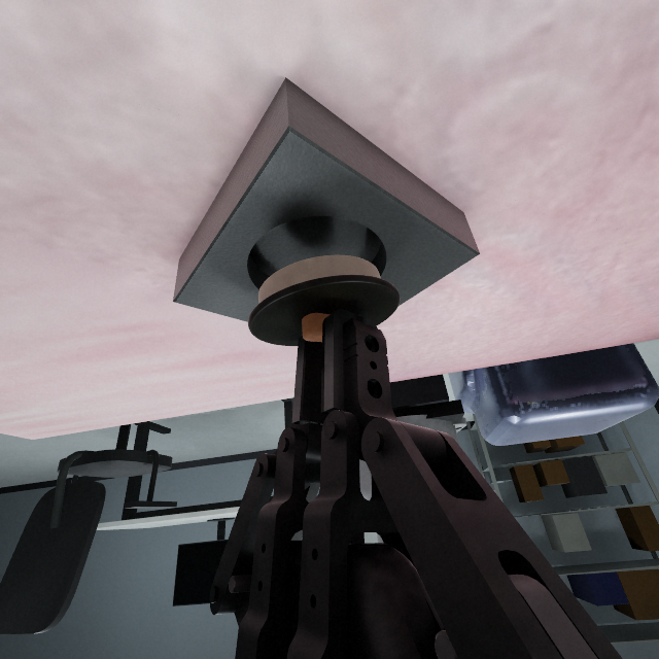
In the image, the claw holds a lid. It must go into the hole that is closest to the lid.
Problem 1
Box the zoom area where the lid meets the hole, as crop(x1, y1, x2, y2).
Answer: crop(160, 80, 410, 330)
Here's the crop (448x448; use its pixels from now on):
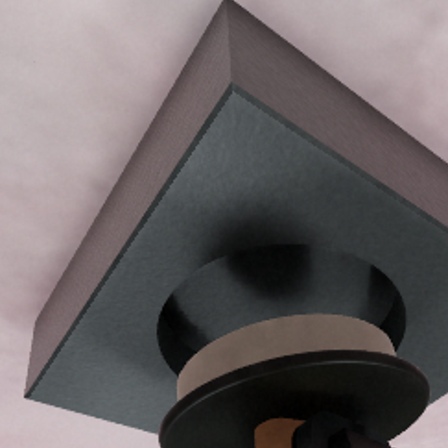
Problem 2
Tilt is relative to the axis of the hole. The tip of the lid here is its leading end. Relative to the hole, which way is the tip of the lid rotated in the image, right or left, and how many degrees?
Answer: Left, 6 degrees
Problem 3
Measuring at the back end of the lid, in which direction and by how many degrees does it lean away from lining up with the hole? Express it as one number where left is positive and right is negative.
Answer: -6°
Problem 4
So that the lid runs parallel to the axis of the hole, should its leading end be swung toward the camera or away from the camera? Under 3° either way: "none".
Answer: Away
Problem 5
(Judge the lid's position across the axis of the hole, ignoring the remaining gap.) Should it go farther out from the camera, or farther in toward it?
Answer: Farther out from the camera, 7.0 mm.
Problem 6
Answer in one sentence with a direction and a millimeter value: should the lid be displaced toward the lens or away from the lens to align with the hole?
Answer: It should be displaced 7.0 mm away from the lens.
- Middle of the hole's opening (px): [283, 339]
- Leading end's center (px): [286, 374]
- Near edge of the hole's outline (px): [274, 244]
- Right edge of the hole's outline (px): [405, 327]
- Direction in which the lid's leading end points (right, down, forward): [-0.19, -0.92, 0.35]
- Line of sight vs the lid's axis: 63°
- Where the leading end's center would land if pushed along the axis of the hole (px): [281, 320]
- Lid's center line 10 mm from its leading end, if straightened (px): [289, 412]
